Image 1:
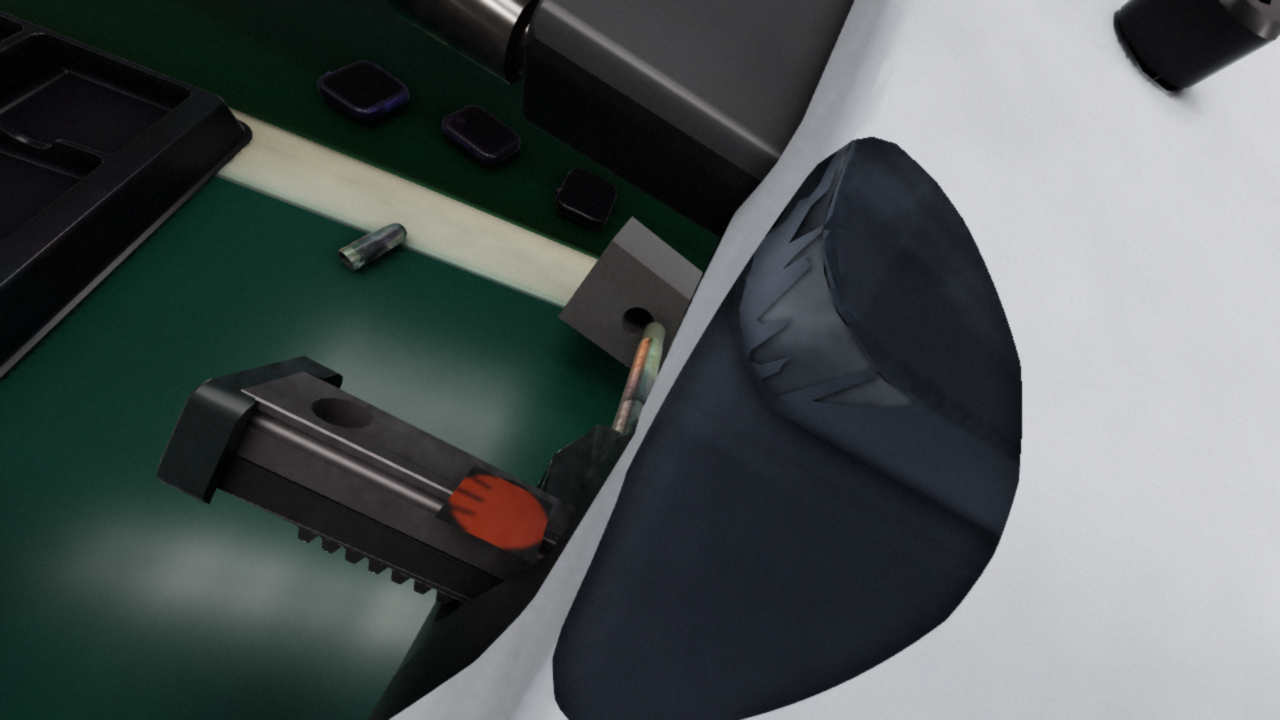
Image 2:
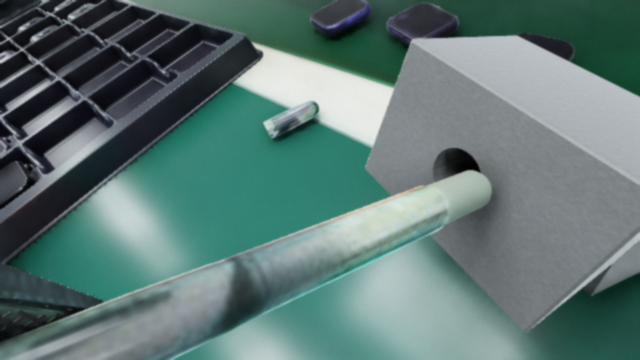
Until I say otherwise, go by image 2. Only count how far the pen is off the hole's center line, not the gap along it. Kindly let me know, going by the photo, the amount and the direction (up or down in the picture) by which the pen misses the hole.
Down, 5 mm

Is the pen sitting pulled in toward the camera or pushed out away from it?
Pulled in toward the camera, 7 mm.

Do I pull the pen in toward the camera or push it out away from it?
Push it out away from the camera, 7 mm.
